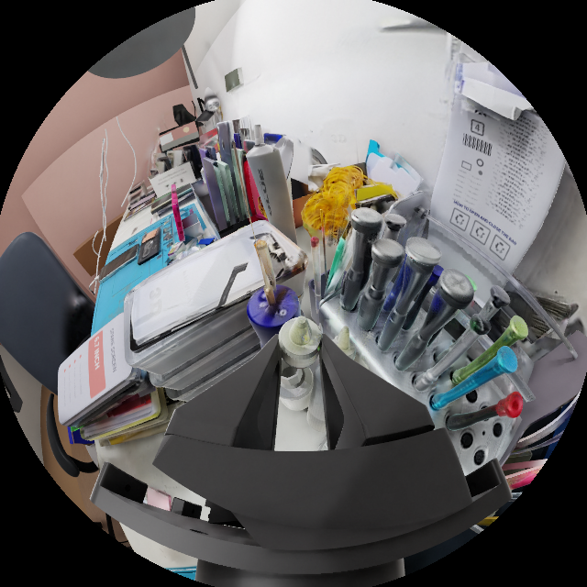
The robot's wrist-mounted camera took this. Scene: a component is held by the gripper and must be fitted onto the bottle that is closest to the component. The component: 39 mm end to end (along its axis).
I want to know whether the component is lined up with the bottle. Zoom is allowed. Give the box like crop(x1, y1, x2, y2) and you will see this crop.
crop(230, 290, 360, 420)
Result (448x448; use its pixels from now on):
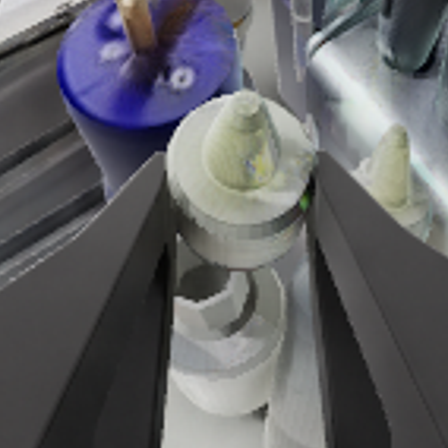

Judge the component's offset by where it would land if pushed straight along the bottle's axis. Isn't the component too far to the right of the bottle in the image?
Yes

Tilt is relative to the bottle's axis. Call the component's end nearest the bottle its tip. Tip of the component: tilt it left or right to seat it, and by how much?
Right by 4°

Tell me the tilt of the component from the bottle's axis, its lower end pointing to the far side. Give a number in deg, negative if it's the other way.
5

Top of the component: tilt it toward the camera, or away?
Away
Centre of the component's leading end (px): (238, 208)
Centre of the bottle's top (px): (196, 267)
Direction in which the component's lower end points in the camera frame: [0.02, 0.58, 0.81]
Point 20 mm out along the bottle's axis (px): (179, 231)
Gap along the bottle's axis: 25.3 mm
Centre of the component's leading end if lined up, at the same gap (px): (174, 220)
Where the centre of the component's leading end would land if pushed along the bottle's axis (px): (250, 257)
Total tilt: 7 deg
